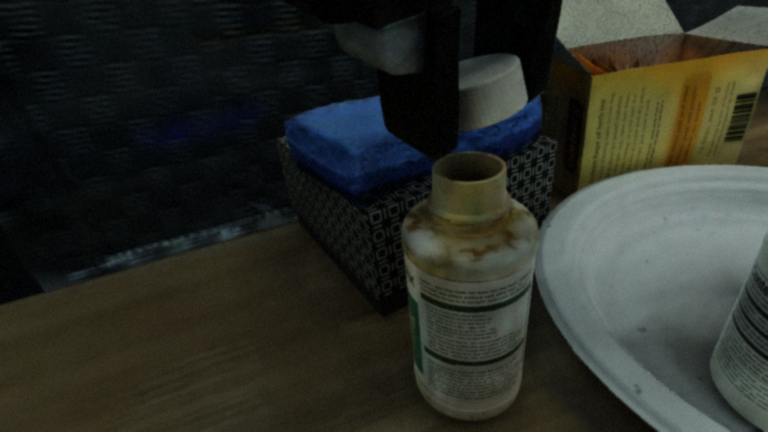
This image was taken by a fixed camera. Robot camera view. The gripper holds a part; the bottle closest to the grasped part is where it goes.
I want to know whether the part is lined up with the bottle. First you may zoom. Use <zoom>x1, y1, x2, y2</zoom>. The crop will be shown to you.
<zoom>390, 40, 560, 210</zoom>
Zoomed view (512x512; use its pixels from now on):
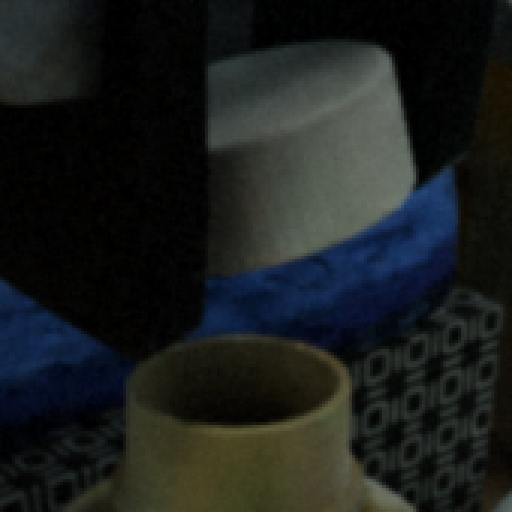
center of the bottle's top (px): [237, 379]
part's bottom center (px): [259, 214]
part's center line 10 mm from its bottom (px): [235, 107]
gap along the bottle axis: 15.9 mm
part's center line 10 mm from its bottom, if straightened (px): [261, 102]
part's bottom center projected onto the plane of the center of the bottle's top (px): [257, 374]
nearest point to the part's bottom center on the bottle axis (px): [238, 219]
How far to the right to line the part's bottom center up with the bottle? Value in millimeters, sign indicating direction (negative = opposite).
-1.9
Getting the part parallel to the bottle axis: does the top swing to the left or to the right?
right
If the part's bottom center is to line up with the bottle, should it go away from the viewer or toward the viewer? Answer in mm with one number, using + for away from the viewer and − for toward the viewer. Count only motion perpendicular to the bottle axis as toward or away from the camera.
-1.1
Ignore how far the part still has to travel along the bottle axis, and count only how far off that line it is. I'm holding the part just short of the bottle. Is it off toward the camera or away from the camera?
It's off away from the camera.
